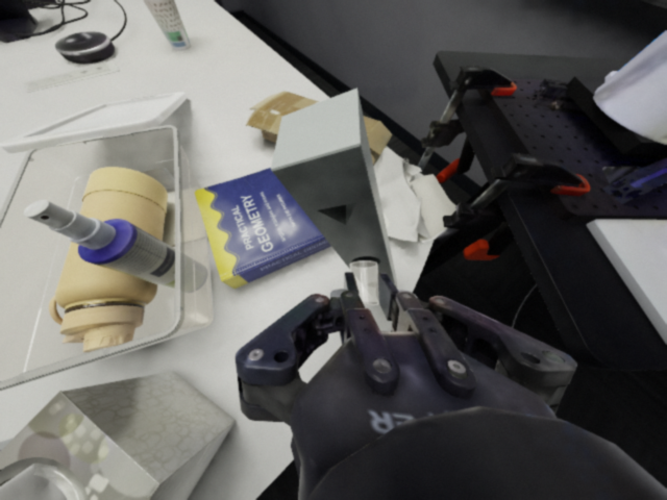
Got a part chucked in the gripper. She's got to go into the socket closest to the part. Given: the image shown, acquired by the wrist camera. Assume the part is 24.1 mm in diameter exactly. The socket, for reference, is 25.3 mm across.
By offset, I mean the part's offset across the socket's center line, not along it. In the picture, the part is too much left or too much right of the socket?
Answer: Too much left

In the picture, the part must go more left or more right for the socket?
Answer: More right

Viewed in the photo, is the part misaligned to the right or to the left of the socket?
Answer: Left

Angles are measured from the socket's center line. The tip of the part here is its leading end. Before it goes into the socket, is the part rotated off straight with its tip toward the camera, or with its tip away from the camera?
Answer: It's rotated with its tip toward the camera.

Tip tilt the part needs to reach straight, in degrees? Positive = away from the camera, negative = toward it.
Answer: +6°

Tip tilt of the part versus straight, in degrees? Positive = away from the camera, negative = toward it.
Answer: -6°
